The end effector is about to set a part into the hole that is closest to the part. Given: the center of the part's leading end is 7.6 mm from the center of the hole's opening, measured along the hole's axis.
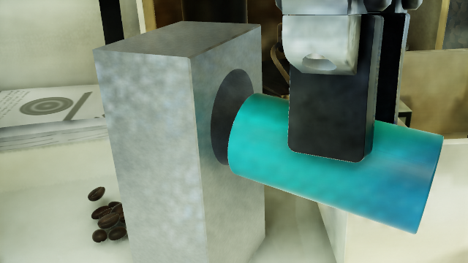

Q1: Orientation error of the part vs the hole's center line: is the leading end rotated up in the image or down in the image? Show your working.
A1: Leading end at (248, 133)
50 mm back along its center line: (398, 176)
If it were straight, that would be at (402, 159)
The difference has a component of 17.7 px down in the image
At about 3.38 px/mm, that's 17.7 / 3.38 = 5.2 mm
Its rear end leans asin(5.2 / 50) = 6° that way, so its leading end points up in the image
So: Up
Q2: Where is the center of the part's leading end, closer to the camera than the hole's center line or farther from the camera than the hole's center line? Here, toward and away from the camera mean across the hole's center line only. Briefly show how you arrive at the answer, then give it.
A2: Leading end at (248, 133), hole at (234, 117)
Gap along the axis ≈ 7.6 mm
Pushed straight in, it lands at (228, 130)
Its miss has a component of 3.9 px closer to the camera
Scale that way ≈ 1.21 px/mm
Offset = 3.9 / 1.21 = 3.2 mm
So: Closer
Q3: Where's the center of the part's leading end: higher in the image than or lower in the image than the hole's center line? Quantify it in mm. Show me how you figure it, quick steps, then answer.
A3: Leading end at (248, 133), hole at (234, 117)
Gap along the axis ≈ 7.6 mm
Pushed straight in, it lands at (228, 130)
Its miss has a component of 14.0 px down in the image
Scale that way ≈ 2.79 px/mm
Offset = 14.0 / 2.79 = 5.0 mm
So: 5.0 mm lower
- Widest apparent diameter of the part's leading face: 85 px
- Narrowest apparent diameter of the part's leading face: 33 px
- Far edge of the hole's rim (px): (253, 121)
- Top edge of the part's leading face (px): (258, 92)
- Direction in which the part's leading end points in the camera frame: [-0.87, -0.25, 0.42]
